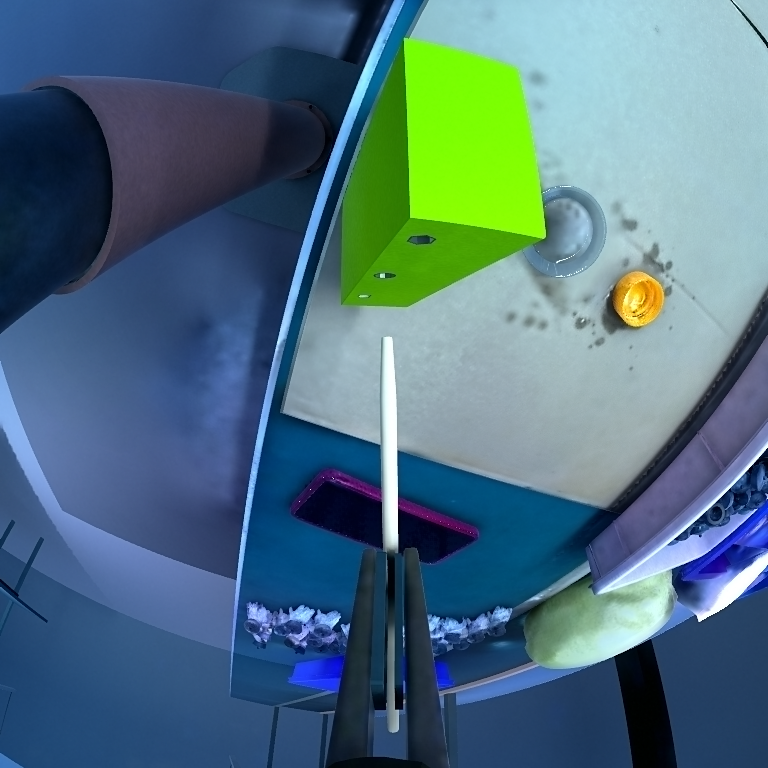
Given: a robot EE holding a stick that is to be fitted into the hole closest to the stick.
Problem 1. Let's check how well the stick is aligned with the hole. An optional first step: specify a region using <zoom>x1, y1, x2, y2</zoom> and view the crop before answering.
<zoom>270, 200, 480, 410</zoom>
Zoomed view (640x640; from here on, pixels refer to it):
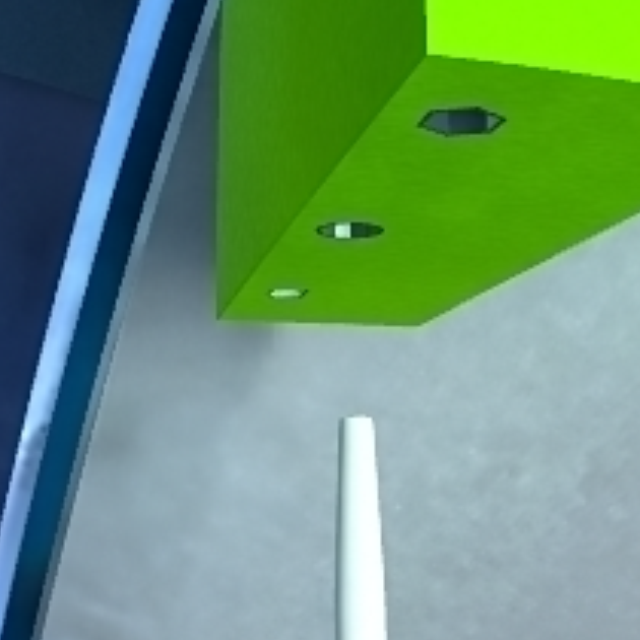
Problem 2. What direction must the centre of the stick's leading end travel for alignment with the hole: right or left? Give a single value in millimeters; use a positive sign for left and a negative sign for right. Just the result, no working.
+0.5
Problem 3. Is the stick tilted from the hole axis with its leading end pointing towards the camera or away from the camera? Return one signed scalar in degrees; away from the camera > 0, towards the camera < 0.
+4
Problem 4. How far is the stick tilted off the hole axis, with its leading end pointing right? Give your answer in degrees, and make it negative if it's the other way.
-1
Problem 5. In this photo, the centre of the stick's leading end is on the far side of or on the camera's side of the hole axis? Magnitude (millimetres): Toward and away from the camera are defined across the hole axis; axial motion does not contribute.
far side, 3.3 mm
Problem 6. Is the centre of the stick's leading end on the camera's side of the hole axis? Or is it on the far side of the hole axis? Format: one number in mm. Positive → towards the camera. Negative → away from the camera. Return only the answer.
-3.3
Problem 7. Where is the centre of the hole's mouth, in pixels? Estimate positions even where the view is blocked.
[349, 230]
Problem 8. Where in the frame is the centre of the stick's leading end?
[355, 415]
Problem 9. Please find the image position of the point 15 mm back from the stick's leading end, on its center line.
[358, 570]
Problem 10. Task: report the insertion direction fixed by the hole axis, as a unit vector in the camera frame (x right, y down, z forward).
[0.00, -1.00, -0.04]
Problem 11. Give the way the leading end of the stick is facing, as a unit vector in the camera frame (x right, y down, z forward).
[-0.02, -1.00, 0.02]
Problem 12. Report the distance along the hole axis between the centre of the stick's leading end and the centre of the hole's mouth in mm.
17.6 mm
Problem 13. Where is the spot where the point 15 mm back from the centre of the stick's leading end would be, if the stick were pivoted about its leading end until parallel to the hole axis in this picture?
[356, 570]
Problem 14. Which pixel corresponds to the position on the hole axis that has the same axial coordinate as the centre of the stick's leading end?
[350, 412]
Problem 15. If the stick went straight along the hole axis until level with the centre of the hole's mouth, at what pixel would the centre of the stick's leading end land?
[354, 238]
